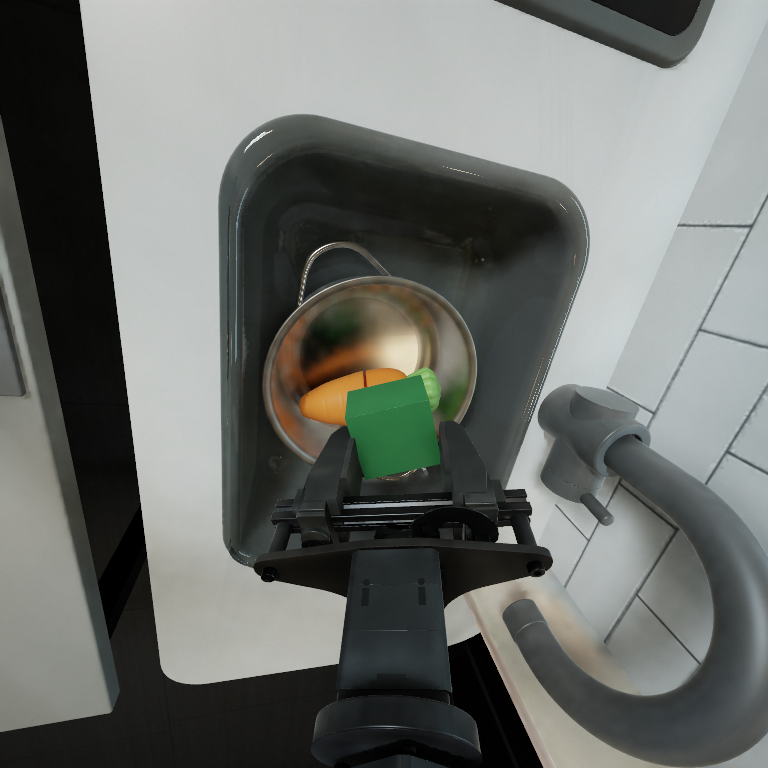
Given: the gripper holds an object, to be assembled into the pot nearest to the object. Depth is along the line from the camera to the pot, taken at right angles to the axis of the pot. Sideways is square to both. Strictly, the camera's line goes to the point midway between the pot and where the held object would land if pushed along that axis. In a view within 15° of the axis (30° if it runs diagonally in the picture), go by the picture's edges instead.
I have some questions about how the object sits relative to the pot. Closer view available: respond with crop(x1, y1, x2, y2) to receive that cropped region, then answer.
crop(170, 190, 610, 630)
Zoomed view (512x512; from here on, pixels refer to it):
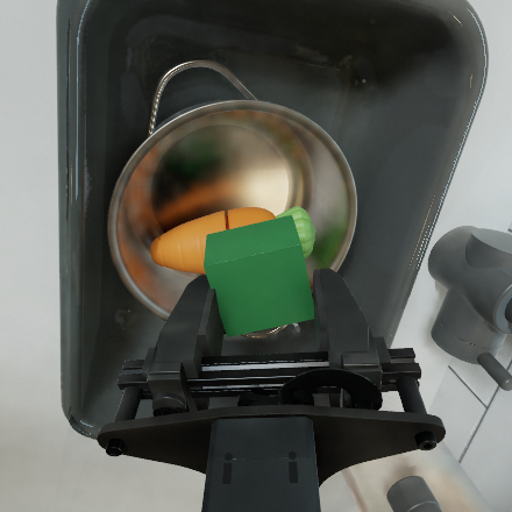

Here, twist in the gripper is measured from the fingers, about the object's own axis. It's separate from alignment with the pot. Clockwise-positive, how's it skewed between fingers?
-7°

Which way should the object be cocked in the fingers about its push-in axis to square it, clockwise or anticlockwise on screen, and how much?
clockwise, 7°

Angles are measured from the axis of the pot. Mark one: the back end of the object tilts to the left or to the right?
left

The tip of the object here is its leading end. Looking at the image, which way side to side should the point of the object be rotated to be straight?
Left

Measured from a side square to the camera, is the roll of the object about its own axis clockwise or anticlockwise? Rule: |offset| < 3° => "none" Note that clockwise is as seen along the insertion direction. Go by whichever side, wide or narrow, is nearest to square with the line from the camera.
anticlockwise

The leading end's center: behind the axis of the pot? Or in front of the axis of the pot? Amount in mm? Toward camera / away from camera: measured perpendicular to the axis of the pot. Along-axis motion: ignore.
behind, 8.3 mm

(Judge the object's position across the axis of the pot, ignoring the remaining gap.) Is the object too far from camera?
Yes
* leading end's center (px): (258, 259)
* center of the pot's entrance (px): (241, 231)
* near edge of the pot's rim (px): (184, 121)
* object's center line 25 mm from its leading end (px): (262, 292)
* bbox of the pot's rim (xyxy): [114, 107, 352, 329]
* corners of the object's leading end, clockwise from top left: (206, 234), (292, 214), (306, 282), (227, 299)
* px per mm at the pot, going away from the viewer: 1.8
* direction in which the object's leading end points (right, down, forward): [-0.05, -0.45, 0.89]
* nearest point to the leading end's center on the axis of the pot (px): (248, 246)
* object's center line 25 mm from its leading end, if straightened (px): (273, 289)
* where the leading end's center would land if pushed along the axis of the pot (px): (249, 243)
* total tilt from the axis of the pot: 11°
